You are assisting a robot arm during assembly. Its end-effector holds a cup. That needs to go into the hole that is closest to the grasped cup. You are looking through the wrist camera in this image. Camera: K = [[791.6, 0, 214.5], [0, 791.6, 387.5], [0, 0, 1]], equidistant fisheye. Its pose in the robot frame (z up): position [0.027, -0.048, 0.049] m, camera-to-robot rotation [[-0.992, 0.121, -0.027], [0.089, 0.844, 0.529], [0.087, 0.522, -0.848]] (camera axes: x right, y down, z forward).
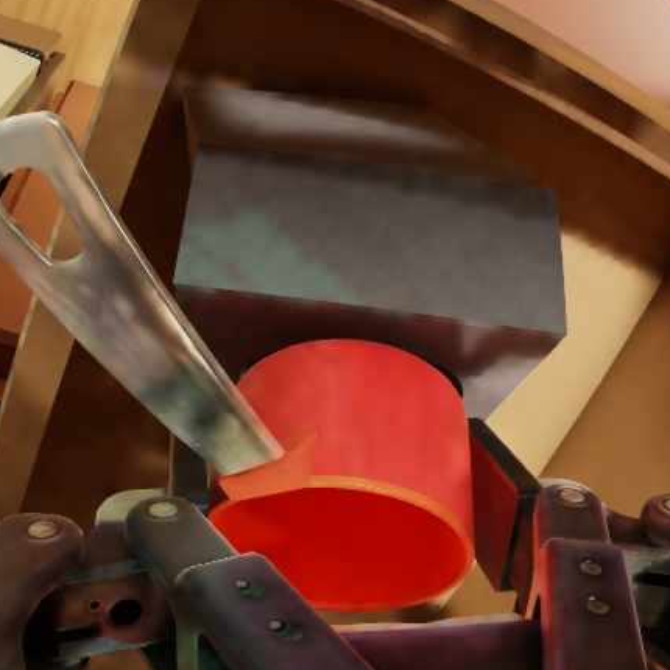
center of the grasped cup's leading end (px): [348, 411]
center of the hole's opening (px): [351, 389]
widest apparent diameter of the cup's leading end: 224 px
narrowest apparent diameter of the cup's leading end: 138 px
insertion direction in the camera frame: [0.13, -0.93, 0.34]
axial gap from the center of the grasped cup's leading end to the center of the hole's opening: 1.13 cm
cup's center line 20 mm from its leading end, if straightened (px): [340, 501]
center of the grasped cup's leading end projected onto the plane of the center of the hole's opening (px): [352, 362]
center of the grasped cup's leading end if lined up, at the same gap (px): [347, 434]
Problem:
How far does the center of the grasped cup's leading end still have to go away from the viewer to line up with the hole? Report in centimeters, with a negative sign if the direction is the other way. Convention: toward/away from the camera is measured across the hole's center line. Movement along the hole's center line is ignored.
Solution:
1.67
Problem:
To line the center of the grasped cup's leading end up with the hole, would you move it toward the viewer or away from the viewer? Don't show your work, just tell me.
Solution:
away
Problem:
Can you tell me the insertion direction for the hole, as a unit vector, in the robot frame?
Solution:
[-0.25, -0.59, -0.76]
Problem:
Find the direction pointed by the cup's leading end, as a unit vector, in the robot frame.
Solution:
[-0.28, -0.31, -0.91]
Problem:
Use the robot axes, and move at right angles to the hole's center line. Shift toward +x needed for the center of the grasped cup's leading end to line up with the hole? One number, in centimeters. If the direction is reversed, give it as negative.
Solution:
-0.22
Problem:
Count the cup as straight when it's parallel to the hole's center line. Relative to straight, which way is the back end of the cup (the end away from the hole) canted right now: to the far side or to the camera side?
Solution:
Camera side
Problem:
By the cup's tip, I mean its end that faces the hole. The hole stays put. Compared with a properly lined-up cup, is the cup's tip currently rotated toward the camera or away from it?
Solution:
The tip is rotated 18° away from the camera.
